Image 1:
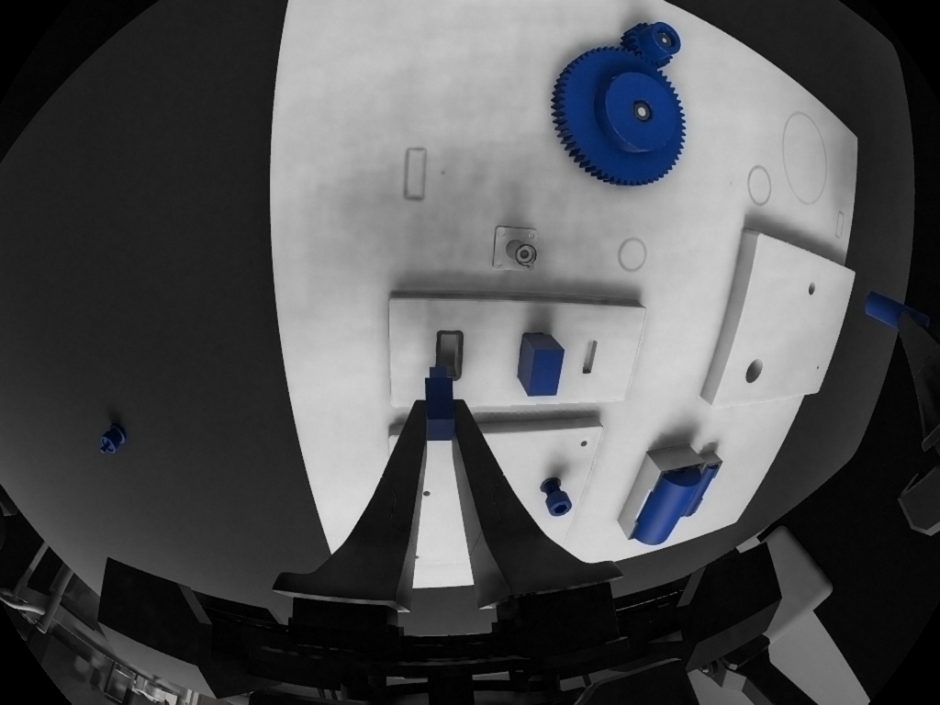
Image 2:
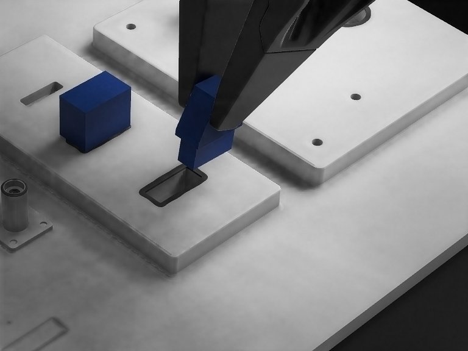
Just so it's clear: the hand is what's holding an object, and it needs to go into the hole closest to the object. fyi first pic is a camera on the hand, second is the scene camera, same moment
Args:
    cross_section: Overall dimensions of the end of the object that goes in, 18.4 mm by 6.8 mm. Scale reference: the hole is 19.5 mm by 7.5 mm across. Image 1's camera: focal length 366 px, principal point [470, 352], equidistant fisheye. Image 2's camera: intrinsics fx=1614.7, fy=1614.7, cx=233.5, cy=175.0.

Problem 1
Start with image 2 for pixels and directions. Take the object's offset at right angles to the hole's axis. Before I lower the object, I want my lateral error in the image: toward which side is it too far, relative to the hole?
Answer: The right.
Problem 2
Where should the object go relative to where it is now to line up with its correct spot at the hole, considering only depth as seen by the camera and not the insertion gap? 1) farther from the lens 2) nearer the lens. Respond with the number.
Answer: 2
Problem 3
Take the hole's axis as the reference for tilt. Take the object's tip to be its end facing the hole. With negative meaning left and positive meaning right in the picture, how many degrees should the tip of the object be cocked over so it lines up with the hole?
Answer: 5°
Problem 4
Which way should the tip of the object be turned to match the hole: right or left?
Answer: Right
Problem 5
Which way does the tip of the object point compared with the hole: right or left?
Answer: Left
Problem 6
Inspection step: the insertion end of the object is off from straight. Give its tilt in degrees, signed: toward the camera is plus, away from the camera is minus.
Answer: 2°
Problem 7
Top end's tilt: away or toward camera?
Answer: away
